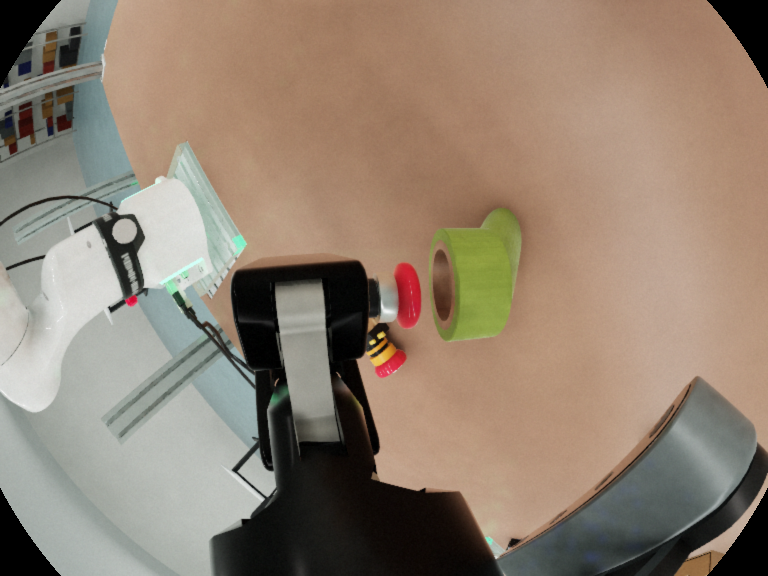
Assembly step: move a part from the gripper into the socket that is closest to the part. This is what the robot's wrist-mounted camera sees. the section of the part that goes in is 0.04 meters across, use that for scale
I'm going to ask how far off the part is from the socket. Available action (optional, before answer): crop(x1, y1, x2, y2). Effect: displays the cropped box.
crop(300, 190, 480, 370)
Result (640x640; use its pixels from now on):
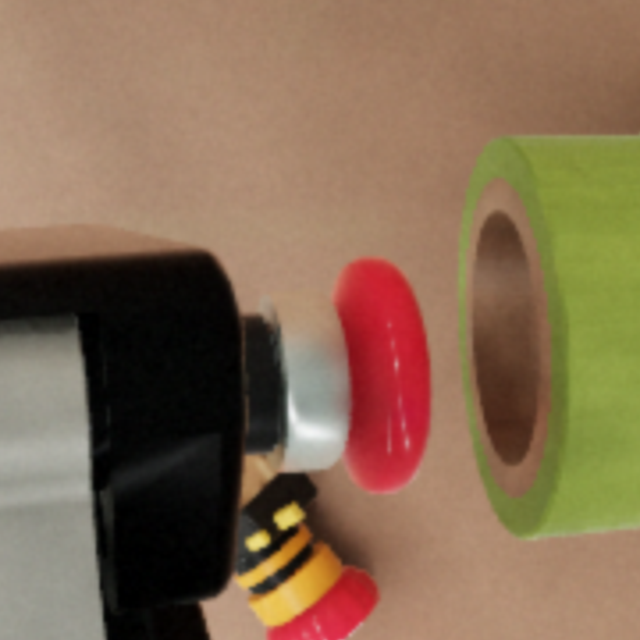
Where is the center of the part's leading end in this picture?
[402, 373]
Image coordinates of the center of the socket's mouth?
[502, 338]
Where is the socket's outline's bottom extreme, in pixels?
[509, 466]
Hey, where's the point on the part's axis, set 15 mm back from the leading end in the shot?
[316, 379]
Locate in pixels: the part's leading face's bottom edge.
[408, 483]
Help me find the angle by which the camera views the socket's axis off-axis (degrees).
75
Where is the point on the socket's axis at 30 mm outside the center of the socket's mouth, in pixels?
[326, 349]
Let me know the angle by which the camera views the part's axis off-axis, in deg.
72
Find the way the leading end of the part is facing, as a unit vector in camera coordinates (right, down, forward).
[0.97, -0.06, 0.22]
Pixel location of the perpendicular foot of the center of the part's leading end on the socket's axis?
[403, 344]
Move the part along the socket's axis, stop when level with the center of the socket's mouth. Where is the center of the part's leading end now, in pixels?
[499, 367]
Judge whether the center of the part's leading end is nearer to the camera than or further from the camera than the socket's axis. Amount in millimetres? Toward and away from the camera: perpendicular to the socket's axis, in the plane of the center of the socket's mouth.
Hard to tell from this view: somewhere between 6 mm nearer and 5 mm further. A closer look or another angle would help.
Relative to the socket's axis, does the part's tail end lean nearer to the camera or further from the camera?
Nearer
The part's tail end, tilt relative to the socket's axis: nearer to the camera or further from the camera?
Nearer
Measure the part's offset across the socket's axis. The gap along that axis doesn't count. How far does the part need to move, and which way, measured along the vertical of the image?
5 mm toward the top
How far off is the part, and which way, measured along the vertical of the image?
5 mm toward the bottom
